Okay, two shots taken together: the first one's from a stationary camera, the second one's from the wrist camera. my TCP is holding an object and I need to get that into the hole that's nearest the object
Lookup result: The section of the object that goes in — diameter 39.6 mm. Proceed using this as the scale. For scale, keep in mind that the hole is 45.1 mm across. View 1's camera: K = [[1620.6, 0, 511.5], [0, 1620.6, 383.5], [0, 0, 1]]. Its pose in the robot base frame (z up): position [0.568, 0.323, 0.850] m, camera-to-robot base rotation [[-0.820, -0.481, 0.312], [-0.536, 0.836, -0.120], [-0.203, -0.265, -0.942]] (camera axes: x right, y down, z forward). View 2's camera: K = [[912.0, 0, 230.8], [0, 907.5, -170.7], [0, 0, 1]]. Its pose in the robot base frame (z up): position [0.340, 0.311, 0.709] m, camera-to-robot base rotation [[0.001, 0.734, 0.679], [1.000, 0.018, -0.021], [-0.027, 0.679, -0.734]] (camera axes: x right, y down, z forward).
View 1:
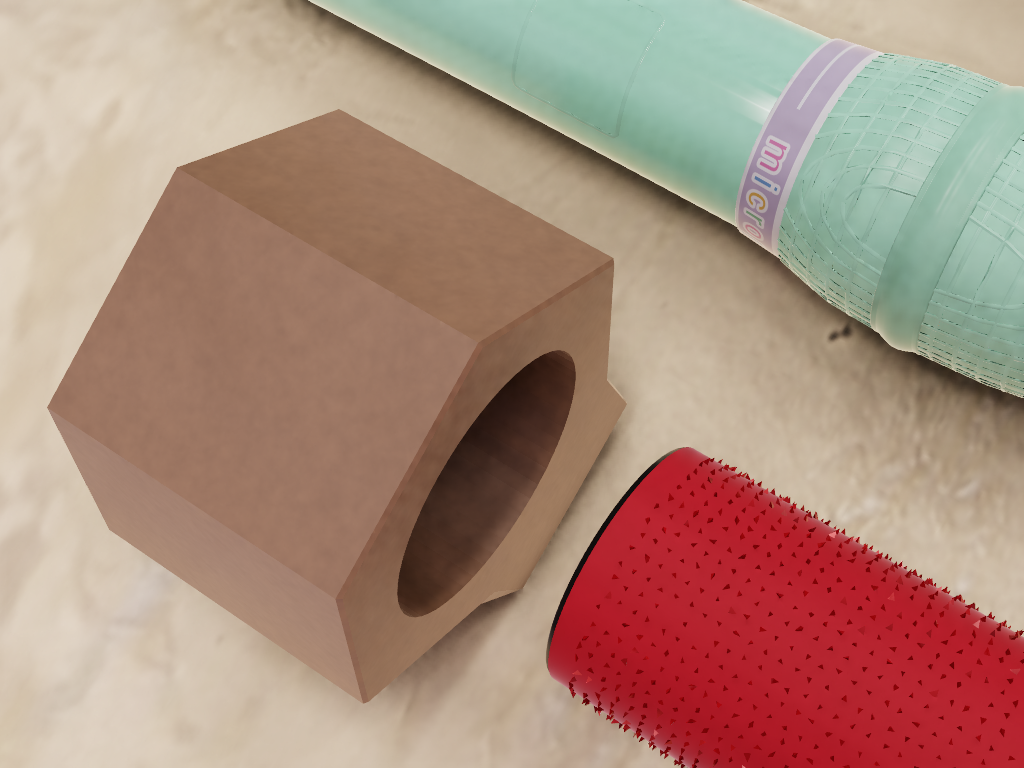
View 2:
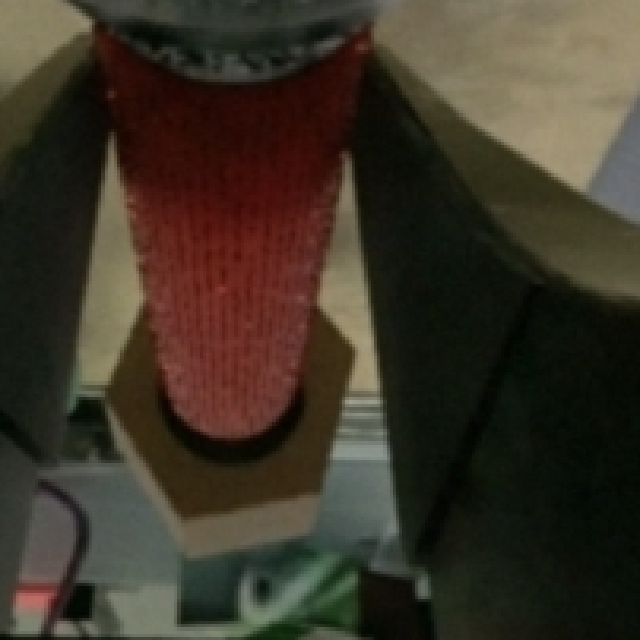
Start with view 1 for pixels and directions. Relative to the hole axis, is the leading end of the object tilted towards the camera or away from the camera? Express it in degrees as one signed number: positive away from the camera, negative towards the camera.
+3
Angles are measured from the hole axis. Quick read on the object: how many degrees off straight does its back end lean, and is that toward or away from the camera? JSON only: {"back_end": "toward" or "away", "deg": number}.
{"back_end": "toward", "deg": 3}
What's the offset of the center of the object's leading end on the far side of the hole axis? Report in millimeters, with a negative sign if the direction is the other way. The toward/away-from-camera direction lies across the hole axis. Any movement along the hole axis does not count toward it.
-3
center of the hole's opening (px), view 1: (490, 485)
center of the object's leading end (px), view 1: (620, 560)
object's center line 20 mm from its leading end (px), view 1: (741, 635)
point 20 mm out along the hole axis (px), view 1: (604, 554)
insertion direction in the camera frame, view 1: [-0.82, -0.48, 0.31]
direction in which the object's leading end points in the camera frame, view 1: [-0.81, -0.47, 0.36]
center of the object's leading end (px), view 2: (230, 358)
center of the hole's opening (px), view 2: (231, 373)
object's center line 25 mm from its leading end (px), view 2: (230, 330)
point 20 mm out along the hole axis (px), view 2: (231, 349)
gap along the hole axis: 23 mm
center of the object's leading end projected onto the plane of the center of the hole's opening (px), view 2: (230, 384)
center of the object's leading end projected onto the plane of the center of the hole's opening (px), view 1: (486, 479)
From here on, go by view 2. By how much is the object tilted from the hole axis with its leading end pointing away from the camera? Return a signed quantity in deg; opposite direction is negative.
+3
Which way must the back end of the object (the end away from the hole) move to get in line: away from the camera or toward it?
Away from the camera
